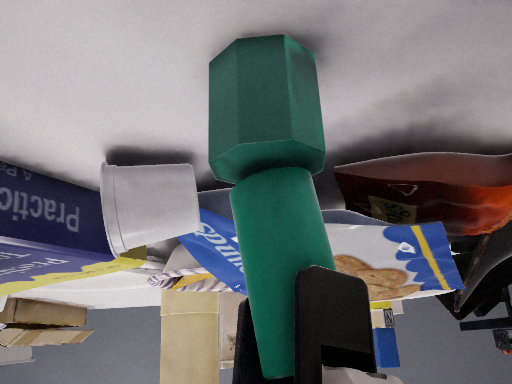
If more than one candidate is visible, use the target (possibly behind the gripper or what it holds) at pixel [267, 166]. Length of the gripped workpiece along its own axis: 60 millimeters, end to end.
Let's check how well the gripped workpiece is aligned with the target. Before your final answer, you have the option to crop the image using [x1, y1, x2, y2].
[160, 110, 380, 330]
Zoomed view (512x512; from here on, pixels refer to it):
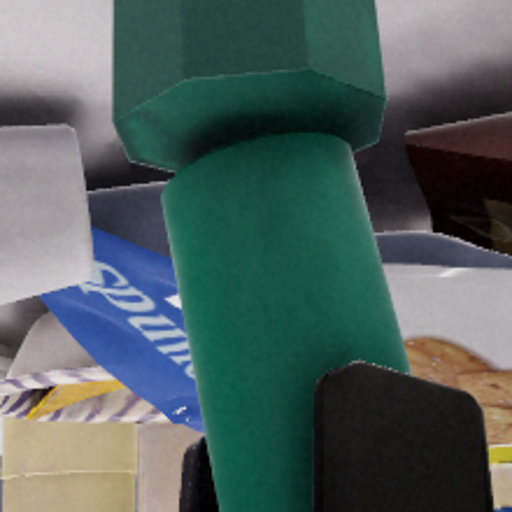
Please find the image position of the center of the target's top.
(251,131)
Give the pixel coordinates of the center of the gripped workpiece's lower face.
(255,172)
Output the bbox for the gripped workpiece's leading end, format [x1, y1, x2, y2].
[159, 126, 349, 211]
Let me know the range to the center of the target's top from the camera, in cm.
13.6 cm
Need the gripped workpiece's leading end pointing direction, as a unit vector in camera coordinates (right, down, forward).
[-0.23, -0.91, 0.34]
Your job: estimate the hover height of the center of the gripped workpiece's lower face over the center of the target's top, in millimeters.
3.3
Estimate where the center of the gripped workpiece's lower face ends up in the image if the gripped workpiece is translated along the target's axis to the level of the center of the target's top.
(253,152)
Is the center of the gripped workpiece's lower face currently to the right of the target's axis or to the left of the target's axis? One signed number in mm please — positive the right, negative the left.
+0.2
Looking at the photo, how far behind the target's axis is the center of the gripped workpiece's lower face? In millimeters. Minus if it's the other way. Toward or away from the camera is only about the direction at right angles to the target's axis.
+7.9
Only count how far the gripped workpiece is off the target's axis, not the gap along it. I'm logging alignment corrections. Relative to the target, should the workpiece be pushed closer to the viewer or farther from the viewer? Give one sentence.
It should be pushed closer to the viewer.
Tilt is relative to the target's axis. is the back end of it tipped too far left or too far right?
right
